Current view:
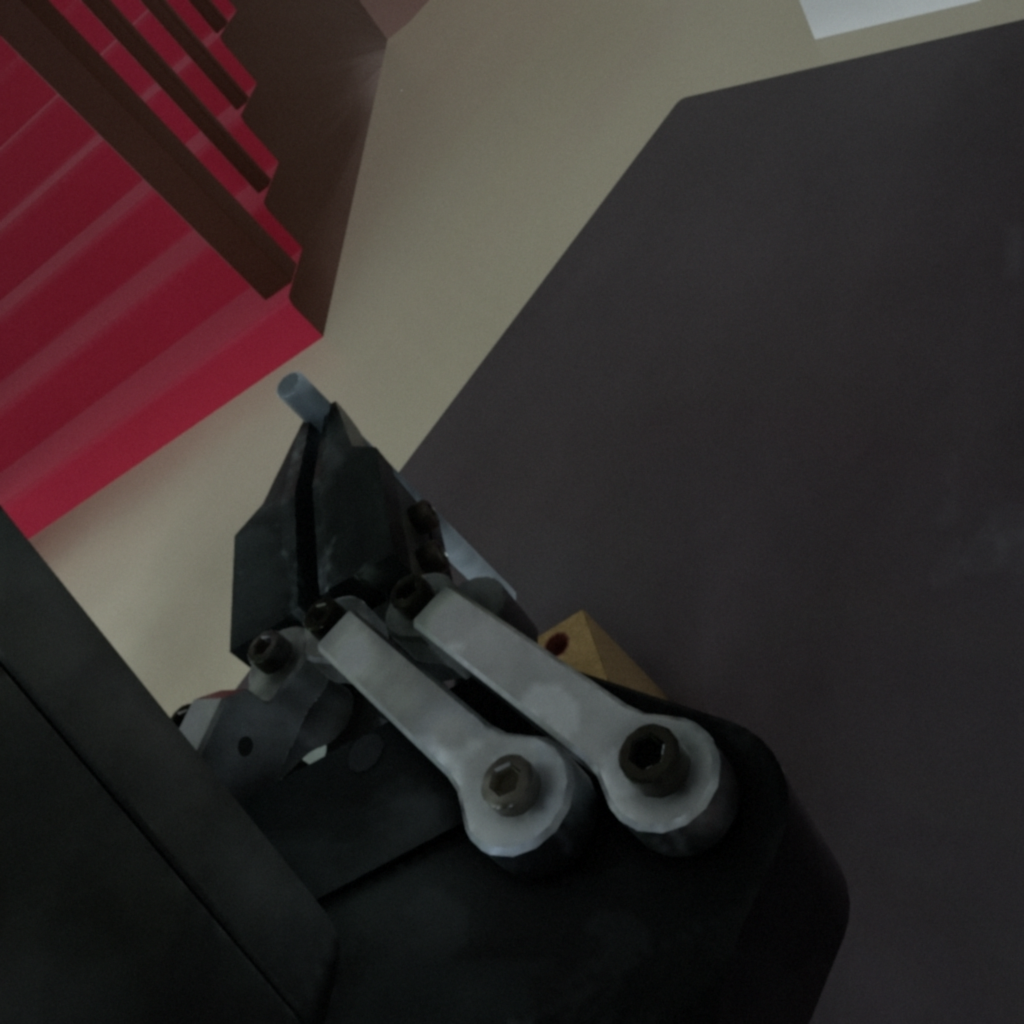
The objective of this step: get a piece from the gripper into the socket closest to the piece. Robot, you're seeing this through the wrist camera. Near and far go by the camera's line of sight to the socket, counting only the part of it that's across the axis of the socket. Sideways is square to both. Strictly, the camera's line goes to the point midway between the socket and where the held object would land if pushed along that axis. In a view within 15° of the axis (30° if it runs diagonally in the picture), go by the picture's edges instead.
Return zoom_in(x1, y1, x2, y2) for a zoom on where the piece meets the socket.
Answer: zoom_in(420, 500, 600, 680)
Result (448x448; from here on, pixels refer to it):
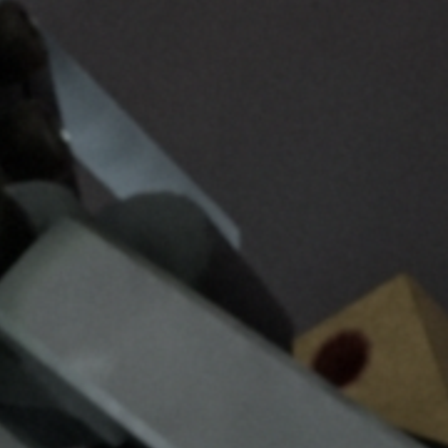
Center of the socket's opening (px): [340, 361]
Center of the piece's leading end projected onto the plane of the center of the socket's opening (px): [317, 344]
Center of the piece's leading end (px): [215, 248]
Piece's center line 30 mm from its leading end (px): [74, 108]
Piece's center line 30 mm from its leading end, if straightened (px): [42, 83]
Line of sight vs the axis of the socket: 46 degrees

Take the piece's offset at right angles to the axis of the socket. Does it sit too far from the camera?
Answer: Yes.

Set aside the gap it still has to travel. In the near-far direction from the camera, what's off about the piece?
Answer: It's too far from the camera.

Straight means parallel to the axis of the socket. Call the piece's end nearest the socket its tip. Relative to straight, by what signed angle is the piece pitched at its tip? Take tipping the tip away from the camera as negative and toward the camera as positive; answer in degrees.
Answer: -11°

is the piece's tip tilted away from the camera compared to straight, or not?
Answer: yes
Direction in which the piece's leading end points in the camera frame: [0.44, 0.51, 0.74]
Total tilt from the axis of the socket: 11 degrees
